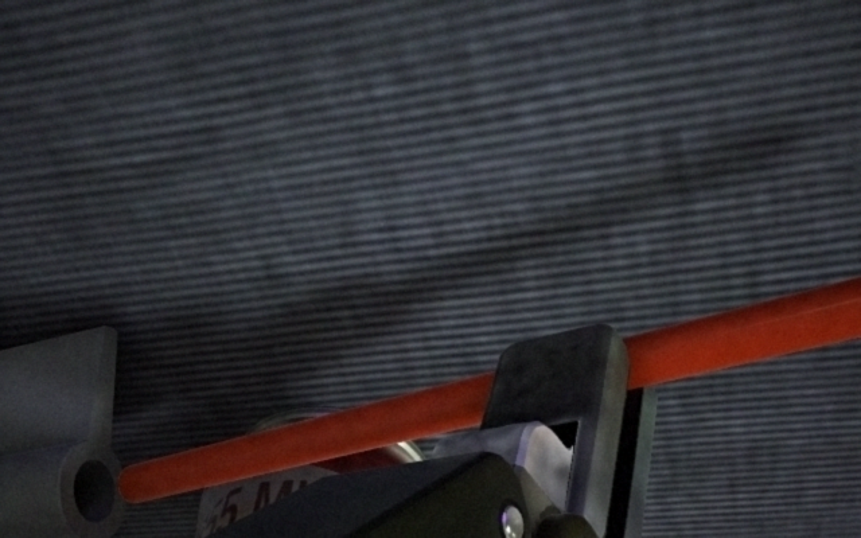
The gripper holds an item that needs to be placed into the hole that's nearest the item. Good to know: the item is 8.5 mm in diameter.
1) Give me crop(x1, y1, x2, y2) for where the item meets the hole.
crop(30, 298, 270, 538)
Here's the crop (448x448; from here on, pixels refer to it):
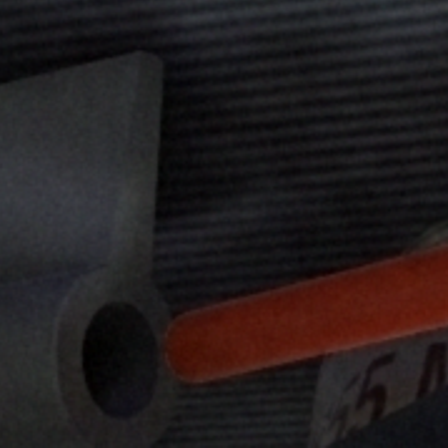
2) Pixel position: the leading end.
x=191, y=347
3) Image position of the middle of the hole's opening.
x=121, y=360
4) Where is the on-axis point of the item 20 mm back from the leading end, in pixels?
x=309, y=318
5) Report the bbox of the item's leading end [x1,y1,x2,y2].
[163, 312, 219, 383]
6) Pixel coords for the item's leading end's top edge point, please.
x=186, y=312
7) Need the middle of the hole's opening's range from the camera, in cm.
23.2 cm
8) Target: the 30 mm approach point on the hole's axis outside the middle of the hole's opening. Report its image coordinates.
x=335, y=321
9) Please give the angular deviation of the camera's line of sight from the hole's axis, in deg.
52
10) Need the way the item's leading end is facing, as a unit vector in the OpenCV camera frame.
[-0.83, 0.28, 0.48]
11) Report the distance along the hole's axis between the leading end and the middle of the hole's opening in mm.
8.5 mm
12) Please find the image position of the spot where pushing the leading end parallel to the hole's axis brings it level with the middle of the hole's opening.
x=133, y=358
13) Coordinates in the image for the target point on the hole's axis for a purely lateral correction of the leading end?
x=180, y=349
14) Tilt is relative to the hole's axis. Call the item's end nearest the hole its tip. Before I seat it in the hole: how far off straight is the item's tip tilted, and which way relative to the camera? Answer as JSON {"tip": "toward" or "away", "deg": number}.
{"tip": "away", "deg": 13}
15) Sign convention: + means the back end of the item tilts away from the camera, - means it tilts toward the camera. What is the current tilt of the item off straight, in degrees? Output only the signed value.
-13
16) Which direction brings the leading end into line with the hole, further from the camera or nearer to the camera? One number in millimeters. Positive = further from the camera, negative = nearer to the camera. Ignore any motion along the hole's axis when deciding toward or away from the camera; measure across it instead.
-2.2
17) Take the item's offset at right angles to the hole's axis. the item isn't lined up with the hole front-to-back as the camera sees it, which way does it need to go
forward, toward the camera
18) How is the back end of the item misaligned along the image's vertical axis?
Tilted up
